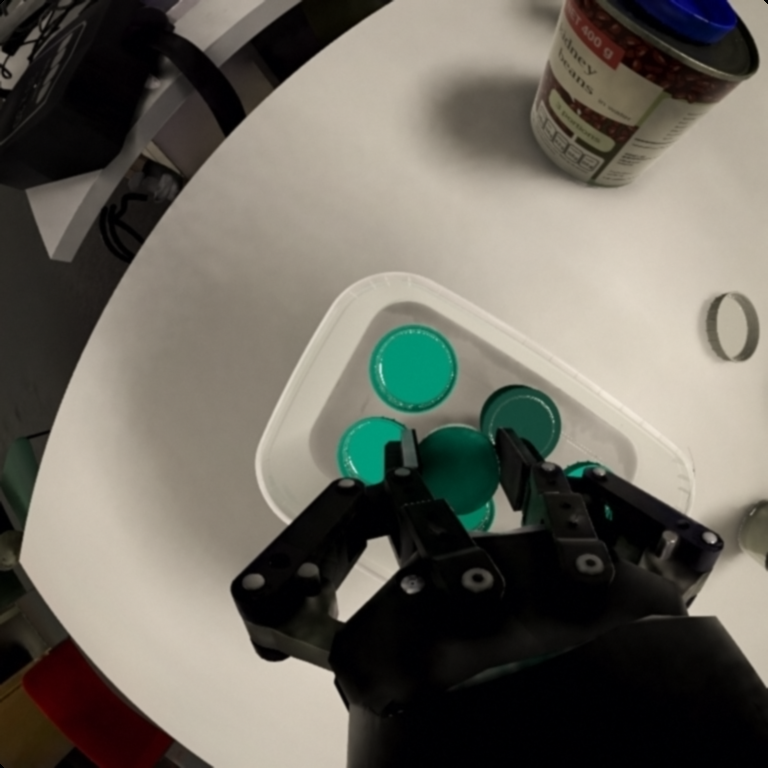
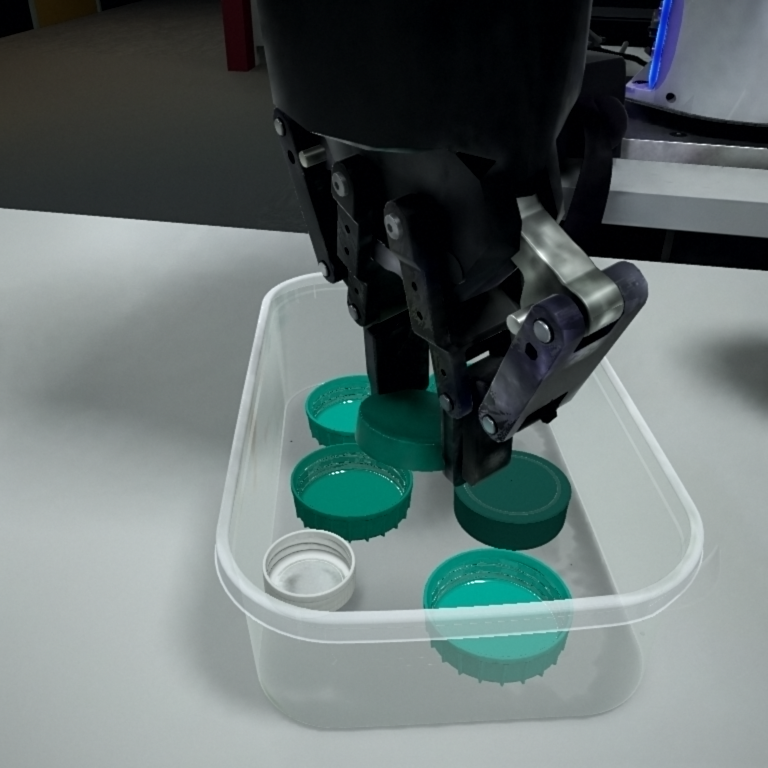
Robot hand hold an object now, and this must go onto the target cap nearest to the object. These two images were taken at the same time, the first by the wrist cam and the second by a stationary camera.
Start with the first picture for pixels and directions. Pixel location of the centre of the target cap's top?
[454, 514]

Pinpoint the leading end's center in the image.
[455, 468]

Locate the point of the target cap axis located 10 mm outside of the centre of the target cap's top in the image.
[454, 523]

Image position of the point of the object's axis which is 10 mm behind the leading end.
[455, 472]

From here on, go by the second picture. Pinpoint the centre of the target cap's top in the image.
[351, 476]

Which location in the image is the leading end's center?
[414, 440]

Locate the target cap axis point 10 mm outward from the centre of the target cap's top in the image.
[351, 452]

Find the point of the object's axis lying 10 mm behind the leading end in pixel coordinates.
[417, 415]

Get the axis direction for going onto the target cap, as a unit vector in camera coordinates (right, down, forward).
[0.00, 0.86, 0.52]

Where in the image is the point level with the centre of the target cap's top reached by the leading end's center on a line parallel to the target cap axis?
[413, 450]

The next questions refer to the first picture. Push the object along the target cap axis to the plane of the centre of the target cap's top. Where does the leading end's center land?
[455, 465]

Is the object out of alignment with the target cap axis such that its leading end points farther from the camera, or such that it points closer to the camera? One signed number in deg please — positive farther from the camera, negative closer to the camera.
8.0

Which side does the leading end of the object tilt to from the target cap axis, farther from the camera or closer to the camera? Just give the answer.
Farther

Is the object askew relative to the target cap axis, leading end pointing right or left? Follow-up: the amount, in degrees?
0.8° right

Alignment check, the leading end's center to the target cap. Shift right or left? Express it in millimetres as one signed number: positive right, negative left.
-1.0

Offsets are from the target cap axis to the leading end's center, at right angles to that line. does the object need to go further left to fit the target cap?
yes

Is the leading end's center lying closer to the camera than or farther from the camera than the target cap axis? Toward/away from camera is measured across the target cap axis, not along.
Closer

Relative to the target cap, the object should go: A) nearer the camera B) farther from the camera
B

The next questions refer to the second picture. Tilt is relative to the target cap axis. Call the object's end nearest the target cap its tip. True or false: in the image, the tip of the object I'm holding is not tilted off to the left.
False

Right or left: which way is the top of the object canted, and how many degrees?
Right, 5.9 degrees
